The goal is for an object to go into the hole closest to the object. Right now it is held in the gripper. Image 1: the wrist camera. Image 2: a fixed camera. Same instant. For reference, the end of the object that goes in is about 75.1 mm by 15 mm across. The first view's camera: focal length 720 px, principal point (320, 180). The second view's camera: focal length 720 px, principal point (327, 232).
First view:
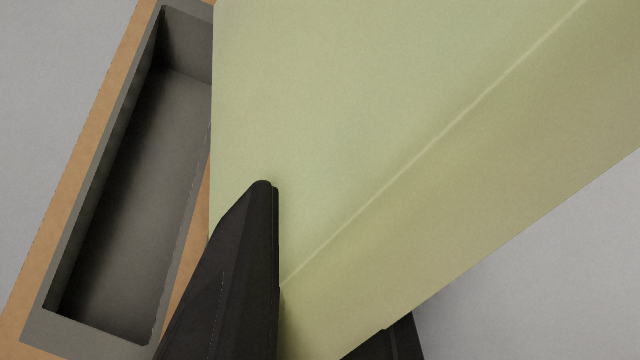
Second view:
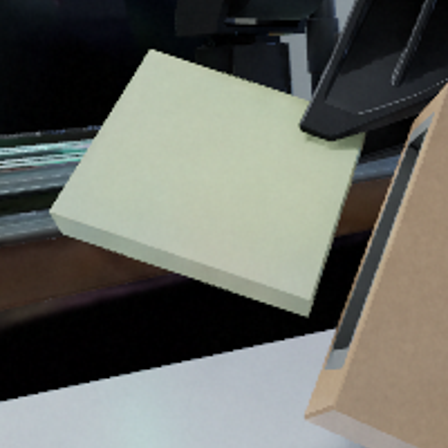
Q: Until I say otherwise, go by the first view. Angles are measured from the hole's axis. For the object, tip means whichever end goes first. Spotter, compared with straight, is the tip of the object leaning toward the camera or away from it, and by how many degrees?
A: Toward the camera, 4°

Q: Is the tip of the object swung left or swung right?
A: It's swung left.

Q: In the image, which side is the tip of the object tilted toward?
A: Left

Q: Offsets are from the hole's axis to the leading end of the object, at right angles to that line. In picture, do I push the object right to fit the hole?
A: No

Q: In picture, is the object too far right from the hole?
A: Yes

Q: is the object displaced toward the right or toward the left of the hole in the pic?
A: toward the right

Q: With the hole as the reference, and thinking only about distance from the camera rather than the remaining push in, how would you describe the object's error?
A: Closer to the camera than the target

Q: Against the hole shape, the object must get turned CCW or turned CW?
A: CW

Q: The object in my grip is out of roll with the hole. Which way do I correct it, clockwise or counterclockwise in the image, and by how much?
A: Clockwise, by 10°.

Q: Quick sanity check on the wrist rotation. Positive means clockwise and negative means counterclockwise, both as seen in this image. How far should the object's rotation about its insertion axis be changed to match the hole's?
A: 10°
